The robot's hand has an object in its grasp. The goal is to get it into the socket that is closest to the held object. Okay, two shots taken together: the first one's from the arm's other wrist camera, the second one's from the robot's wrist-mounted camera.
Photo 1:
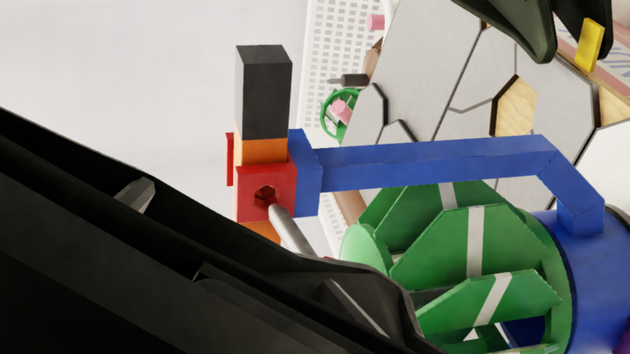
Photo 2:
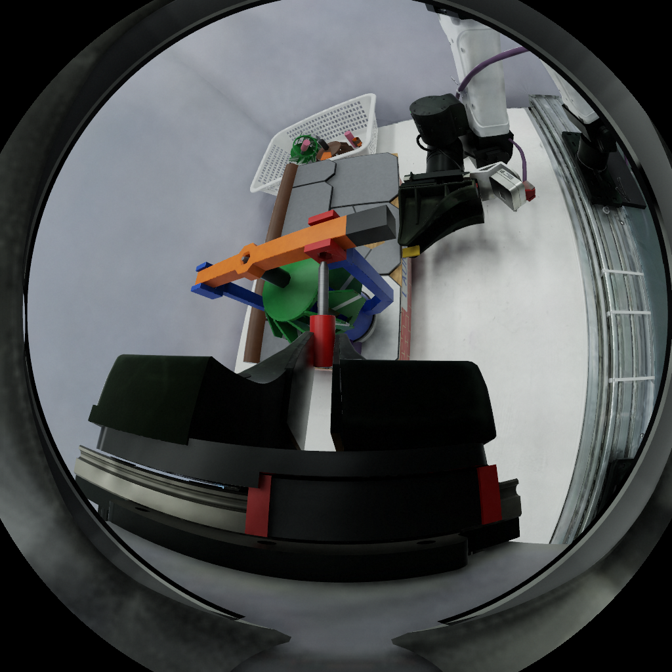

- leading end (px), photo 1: (273, 207)
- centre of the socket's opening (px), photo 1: (266, 197)
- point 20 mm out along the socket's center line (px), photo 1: (280, 238)
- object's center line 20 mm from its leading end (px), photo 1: (300, 249)
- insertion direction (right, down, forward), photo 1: [-0.26, -0.54, 0.80]
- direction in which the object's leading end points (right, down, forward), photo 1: [-0.42, -0.55, 0.72]
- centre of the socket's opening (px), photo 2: (325, 255)
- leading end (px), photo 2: (323, 261)
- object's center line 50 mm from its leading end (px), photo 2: (322, 348)
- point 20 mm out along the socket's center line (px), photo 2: (322, 287)
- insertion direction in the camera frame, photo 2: [0.07, -0.98, 0.21]
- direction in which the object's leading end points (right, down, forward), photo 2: [0.01, -1.00, 0.03]
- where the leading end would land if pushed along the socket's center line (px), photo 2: (324, 257)
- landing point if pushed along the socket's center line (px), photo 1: (271, 201)
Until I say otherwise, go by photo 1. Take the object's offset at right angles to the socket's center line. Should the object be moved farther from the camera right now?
No
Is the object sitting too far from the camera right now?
Yes
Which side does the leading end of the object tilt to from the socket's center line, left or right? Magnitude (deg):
left, 9°
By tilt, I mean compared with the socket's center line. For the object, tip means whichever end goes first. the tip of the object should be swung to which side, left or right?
right
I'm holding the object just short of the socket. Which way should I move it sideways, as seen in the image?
Left.
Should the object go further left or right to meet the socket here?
left
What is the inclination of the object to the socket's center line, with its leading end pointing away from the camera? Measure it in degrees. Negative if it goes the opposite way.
-5
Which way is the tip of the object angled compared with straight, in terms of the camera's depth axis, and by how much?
Toward the camera, 5°
